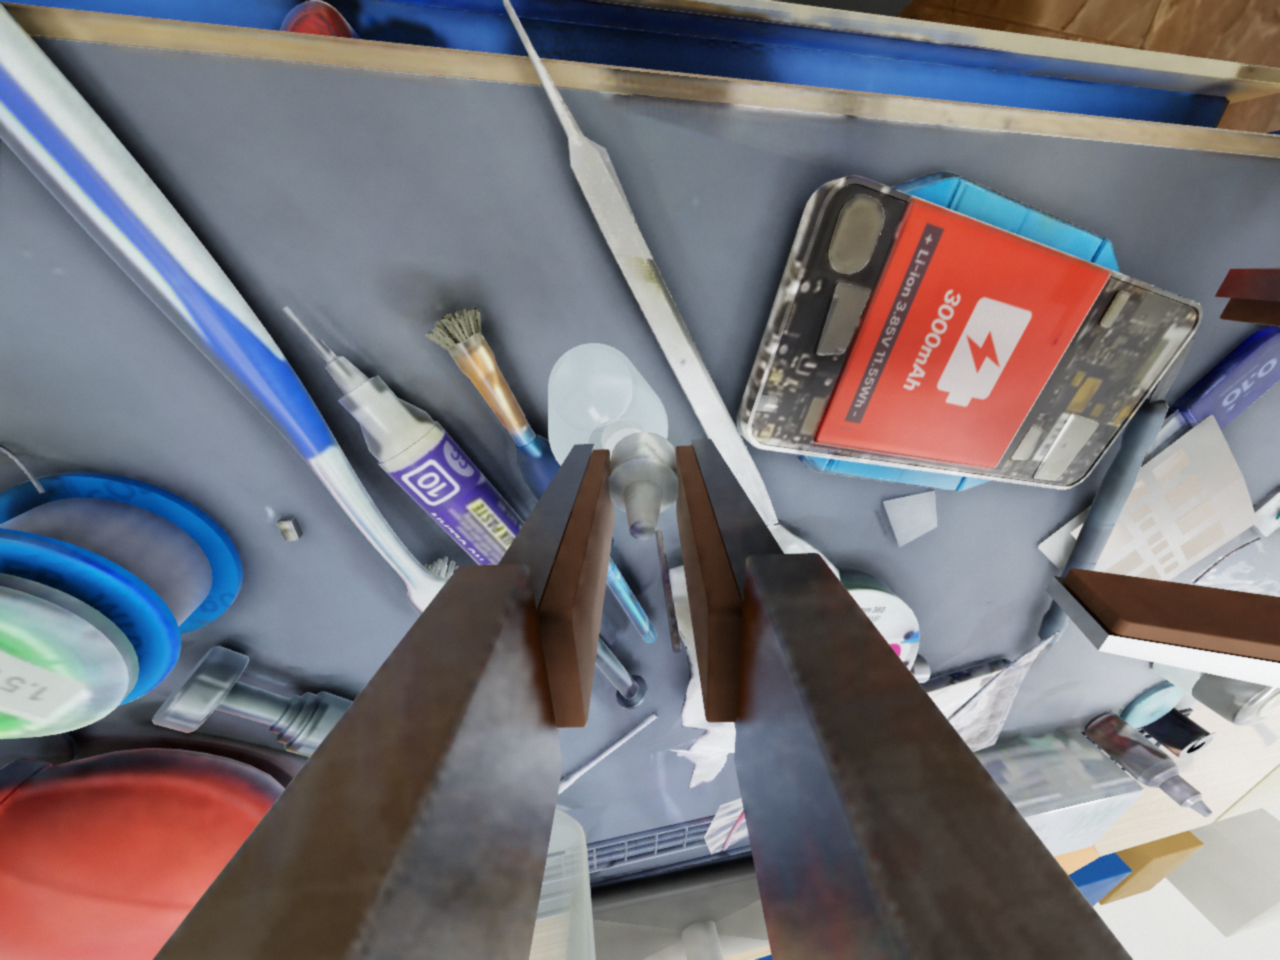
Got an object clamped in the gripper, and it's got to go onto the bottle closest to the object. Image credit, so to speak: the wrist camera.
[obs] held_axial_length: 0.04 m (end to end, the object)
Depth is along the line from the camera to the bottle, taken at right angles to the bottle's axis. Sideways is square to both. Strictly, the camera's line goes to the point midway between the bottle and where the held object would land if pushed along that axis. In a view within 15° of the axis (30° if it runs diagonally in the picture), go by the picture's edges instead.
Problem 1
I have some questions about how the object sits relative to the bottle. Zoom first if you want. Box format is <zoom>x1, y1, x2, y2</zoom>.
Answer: <zoom>550, 410, 770, 630</zoom>
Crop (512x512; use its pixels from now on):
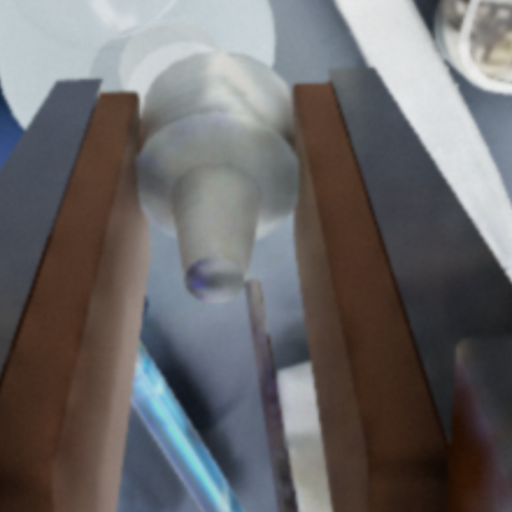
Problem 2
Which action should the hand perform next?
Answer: Tilt the object's back end 15° right and 4° closer to the camera, pivoting on its leading end. Move the object 2 mm left and 1 mm closer to the camera. Then slide it straight on.
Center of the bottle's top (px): (182, 94)
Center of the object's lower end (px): (218, 118)
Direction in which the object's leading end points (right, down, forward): [0.02, -0.59, 0.81]
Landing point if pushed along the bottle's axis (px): (207, 96)
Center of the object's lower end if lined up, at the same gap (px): (192, 116)
